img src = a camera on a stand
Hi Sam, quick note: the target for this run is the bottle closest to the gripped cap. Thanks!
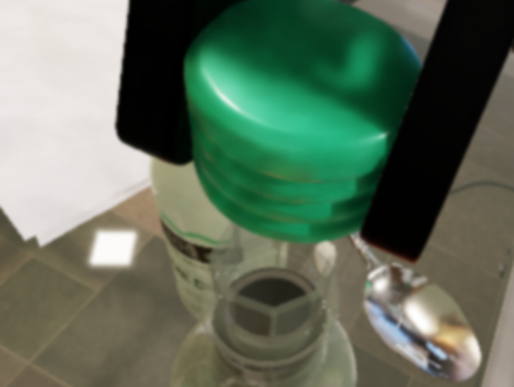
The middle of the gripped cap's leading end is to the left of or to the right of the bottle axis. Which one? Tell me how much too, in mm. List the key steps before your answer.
Leading end at (301,161), bottle at (275,256)
Gap along the axis ≈ 24.0 mm
Pushed straight on, it lands at (291,251)
Its miss has a component of 15.3 px to the right
Scale that way ≈ 6.14 px/mm
Offset = 15.3 / 6.14 = 2.5 mm
Final answer: right, 2.5 mm
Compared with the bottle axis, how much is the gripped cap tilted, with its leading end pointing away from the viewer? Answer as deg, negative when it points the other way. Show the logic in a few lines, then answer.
If it were straight, the gripped cap would be seen about 39° from end-on
It's seen about 40° from end-on
Its top leans 40 - 39 = 1° away from the viewer, so its leading end points toward the viewer
Final answer: -1
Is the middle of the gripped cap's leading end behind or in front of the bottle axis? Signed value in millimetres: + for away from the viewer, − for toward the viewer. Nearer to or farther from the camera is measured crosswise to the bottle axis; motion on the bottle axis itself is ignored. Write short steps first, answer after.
Leading end at (301,161), bottle at (275,256)
Gap along the axis ≈ 24.0 mm
Pushed straight on, it lands at (291,251)
Its miss has a component of 5.9 px away from the viewer
Scale that way ≈ 5.35 px/mm
Offset = 5.9 / 5.35 = 1.1 mm
Final answer: 1.1
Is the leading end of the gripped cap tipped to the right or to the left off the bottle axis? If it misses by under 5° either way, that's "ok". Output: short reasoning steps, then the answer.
Leading end at (301,161)
10 mm back along its center line: (308,105)
If it were straight, that would be at (308,106)
The difference has a component of 0.4 px to the right
At about 8.83 px/mm, that's 0.4 / 8.83 = 0.0 mm
Its top leans asin(0.0 / 10) = 0° that way
Final answer: ok
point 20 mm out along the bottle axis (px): (280,184)
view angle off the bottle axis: 29°
